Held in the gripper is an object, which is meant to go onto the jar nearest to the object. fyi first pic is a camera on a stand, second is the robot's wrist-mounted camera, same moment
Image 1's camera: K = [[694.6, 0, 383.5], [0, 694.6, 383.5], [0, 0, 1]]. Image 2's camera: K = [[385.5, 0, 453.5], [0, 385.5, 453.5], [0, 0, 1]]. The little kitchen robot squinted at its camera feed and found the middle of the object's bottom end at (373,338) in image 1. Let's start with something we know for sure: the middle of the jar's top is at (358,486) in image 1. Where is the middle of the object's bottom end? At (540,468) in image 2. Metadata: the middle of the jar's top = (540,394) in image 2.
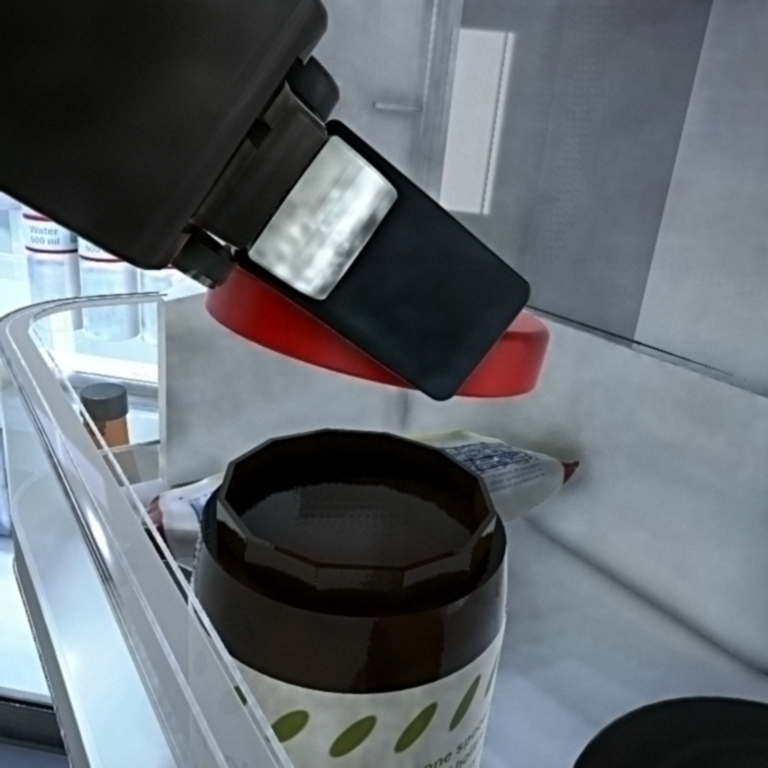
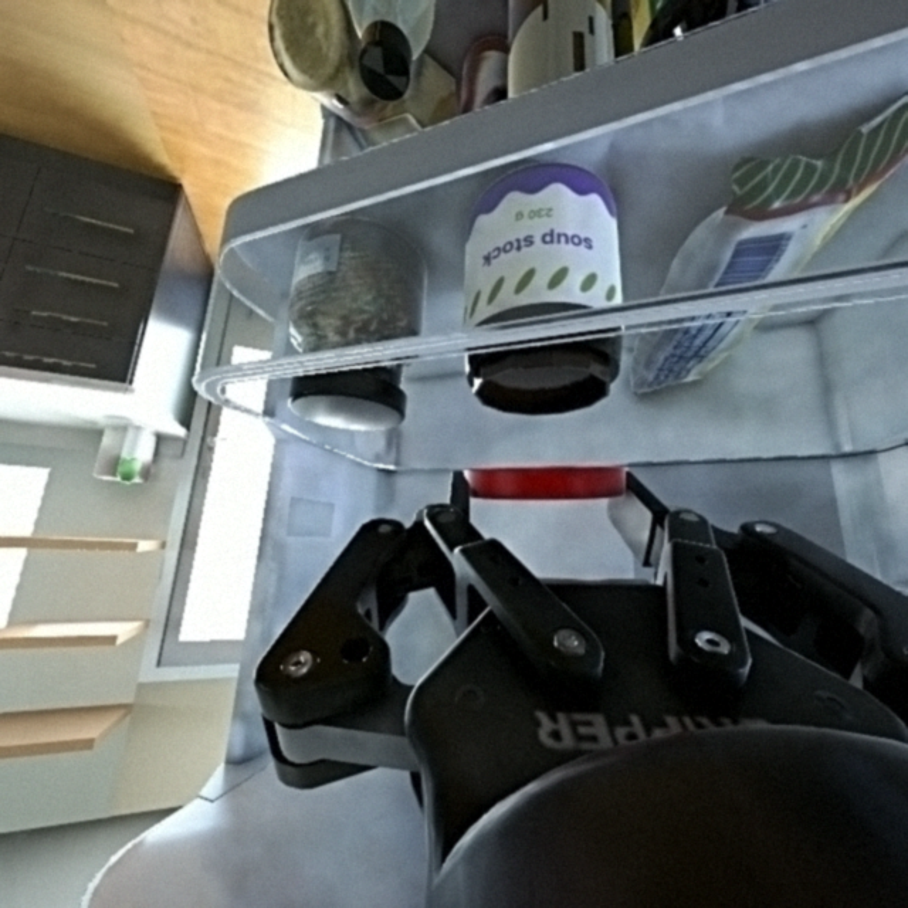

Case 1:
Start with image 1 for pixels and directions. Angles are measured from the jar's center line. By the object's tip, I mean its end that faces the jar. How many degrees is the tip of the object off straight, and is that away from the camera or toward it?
6.4°, toward the camera
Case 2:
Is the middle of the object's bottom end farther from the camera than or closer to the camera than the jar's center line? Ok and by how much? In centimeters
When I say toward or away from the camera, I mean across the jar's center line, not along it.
0.06 cm farther
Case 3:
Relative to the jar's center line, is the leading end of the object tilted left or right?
left
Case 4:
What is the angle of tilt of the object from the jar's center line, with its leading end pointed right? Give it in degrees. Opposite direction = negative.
-8.2
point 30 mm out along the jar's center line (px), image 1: (372,351)
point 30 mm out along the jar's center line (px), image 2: (539,462)
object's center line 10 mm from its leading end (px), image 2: (541,492)
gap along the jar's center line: 3.24 cm
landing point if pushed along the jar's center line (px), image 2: (541,394)
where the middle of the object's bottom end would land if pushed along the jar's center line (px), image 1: (358,485)
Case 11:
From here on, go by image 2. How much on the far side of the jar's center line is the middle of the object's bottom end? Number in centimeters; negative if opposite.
0.03
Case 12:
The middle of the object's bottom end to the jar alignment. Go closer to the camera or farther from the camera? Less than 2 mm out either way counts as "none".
none
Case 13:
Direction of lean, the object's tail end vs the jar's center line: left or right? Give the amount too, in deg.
2.0° right
